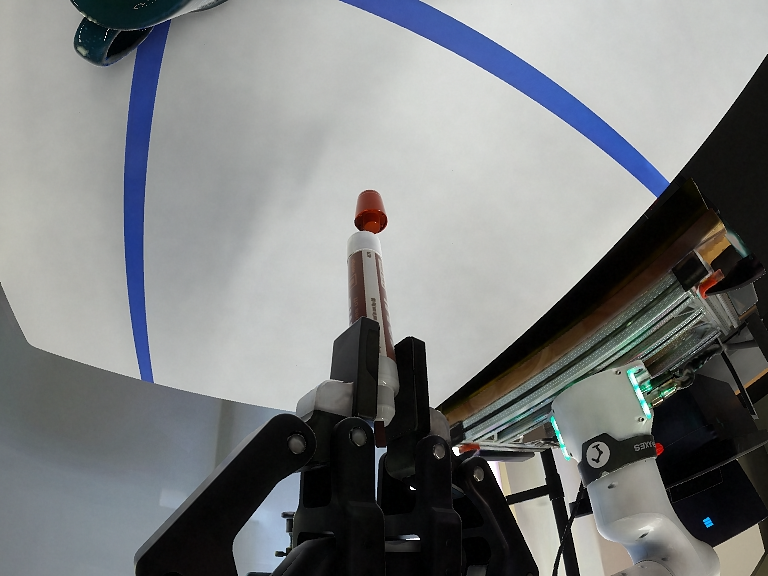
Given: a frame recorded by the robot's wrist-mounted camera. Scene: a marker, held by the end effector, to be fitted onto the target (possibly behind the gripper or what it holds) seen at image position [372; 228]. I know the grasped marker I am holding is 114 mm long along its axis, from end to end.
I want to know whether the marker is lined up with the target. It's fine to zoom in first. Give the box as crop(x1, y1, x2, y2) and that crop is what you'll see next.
crop(300, 200, 400, 300)
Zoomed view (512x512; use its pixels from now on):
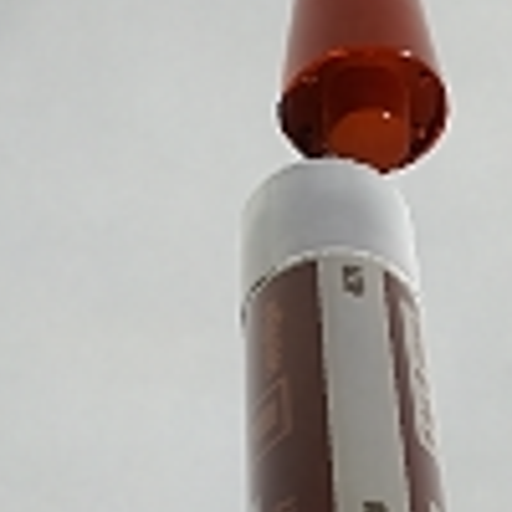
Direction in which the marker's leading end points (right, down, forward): [-0.09, -0.65, 0.75]
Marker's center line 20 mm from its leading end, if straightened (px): (332, 365)
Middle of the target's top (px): (369, 144)
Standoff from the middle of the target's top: 12.9 mm
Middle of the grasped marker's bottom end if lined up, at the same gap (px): (375, 221)
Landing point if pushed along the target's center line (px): (320, 151)

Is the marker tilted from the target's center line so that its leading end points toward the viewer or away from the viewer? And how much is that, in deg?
6° away

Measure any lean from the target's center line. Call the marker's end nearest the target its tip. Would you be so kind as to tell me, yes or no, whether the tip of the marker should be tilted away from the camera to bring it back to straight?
No
